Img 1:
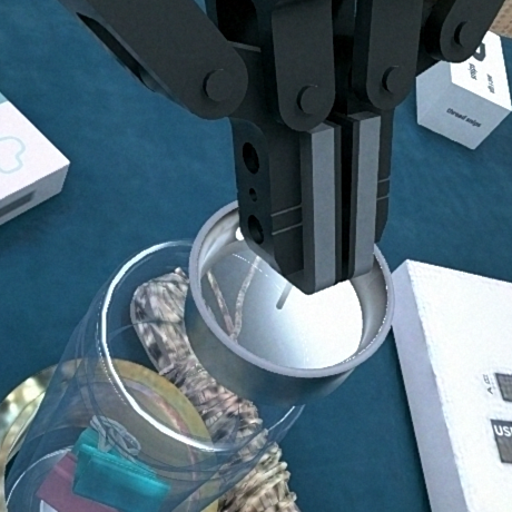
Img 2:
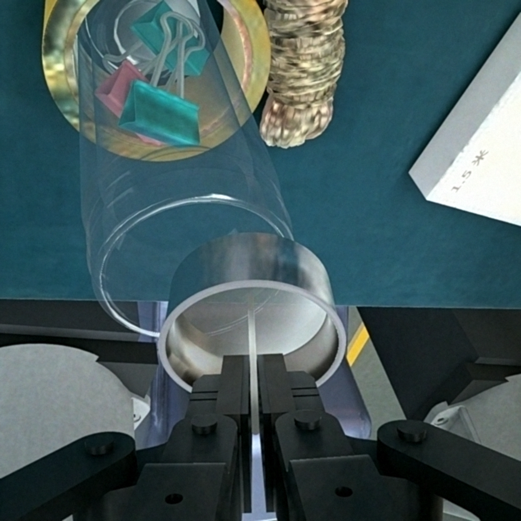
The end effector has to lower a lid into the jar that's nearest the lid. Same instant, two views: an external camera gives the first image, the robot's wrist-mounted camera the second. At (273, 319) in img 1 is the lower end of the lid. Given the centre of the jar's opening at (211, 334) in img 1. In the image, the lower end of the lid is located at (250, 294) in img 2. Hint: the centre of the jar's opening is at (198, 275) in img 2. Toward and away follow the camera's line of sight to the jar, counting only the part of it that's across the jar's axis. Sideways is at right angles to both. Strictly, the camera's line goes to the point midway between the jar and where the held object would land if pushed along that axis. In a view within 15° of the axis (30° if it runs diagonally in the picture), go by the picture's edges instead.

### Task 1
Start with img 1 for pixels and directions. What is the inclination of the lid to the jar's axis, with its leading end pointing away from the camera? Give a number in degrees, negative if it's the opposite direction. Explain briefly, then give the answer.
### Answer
Leading end at (273, 319)
10 mm back along its center line: (282, 300)
If it were straight, that would be at (289, 300)
The difference has a component of 3.9 px nearer to the camera
At about 3.02 px/mm, that's 3.9 / 3.02 = 1.3 mm
Its back end leans asin(1.3 / 10) = 7° that way, so its leading end points further from the camera
So: 7

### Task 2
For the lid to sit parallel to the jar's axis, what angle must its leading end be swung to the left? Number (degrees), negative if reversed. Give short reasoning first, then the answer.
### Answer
Leading end at (273, 319)
10 mm back along its center line: (282, 300)
If it were straight, that would be at (289, 300)
The difference has a component of 6.0 px to the left
At about 4.0 px/mm, that's 6.0 / 4.0 = 1.5 mm
Its back end leans asin(1.5 / 10) = 9° that way, so its leading end points to the right
So: 9

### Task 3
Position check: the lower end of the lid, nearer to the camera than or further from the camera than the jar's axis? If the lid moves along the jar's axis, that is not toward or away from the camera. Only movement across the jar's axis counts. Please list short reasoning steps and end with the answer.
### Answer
Img 1: leading end at (273, 319), jar at (211, 334)
Img 2: leading end at (250, 294), jar at (198, 275)
Let g be the gap along the axis, d the offset away from img 1's camera, and s the offset to the right in img 1
s ≈ 9.8 mm
In img 1 it looks 13.2 mm out along the axis: 0.56 g + 0.83 d - 0.04 s = 13.2
In img 2 it looks 8.9 mm out along the axis: 0.72 g - 0.28 d + 0.64 s = 8.9
Solving: g = 7.9 mm, d = 11.0 mm
So: further
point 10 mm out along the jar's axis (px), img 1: (225, 316)
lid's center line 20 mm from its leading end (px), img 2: (252, 345)
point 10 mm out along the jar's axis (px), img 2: (203, 300)
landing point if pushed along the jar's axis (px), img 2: (245, 276)
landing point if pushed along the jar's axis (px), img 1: (261, 332)

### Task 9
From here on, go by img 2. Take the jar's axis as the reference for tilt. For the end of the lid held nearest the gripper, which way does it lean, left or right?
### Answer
left

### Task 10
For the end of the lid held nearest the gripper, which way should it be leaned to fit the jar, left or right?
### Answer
right
